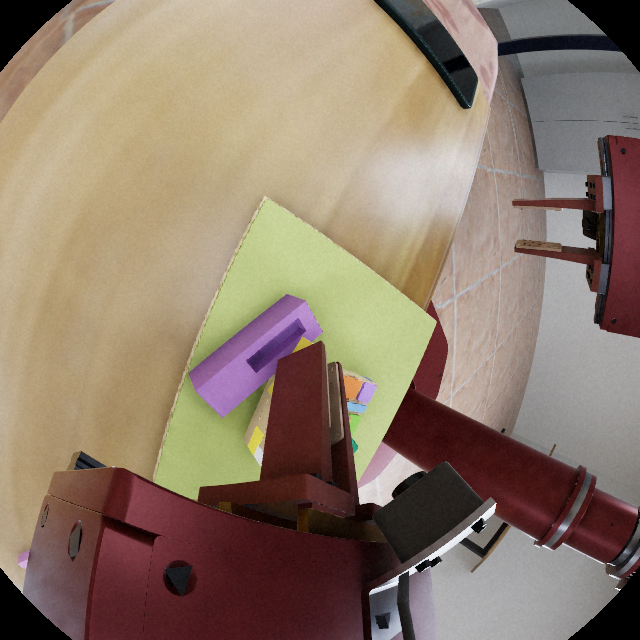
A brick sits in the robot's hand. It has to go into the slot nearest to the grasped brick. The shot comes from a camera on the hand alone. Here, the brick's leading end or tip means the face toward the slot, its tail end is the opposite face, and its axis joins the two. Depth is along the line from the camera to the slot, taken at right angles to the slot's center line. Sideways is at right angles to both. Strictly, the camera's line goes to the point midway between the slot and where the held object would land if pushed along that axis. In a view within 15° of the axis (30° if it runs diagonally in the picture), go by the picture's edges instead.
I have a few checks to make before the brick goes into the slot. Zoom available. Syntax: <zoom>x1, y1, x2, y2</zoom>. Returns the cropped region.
<zoom>180, 270, 350, 440</zoom>
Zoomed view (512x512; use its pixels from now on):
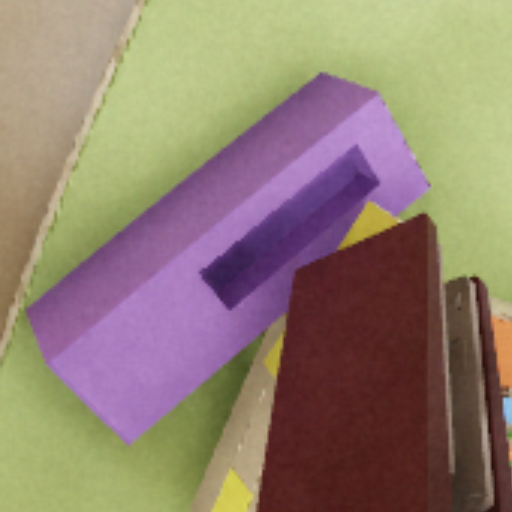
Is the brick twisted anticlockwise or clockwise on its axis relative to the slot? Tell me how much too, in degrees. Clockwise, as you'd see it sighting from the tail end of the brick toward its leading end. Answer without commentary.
Anticlockwise, 22 deg
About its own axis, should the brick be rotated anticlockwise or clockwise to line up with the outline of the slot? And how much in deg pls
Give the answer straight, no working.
Clockwise, 22 deg
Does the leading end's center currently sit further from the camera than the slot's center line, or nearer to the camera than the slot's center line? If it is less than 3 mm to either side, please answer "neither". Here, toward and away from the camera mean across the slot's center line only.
Further
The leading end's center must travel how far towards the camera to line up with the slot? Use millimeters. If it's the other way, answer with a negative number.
11.4
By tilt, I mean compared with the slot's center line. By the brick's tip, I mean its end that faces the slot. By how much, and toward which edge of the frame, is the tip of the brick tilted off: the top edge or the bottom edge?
4° toward the top edge
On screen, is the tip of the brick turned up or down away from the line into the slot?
up
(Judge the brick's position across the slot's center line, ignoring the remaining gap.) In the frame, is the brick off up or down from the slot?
down
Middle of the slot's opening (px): (292, 226)
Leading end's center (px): (332, 291)
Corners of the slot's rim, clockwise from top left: (198, 273), (356, 143), (380, 183), (229, 311)
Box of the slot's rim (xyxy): [198, 143, 380, 311]
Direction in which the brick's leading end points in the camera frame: [-0.51, -0.28, 0.81]
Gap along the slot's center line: 3.6 mm
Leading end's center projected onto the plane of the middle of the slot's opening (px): (322, 284)
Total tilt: 4 deg
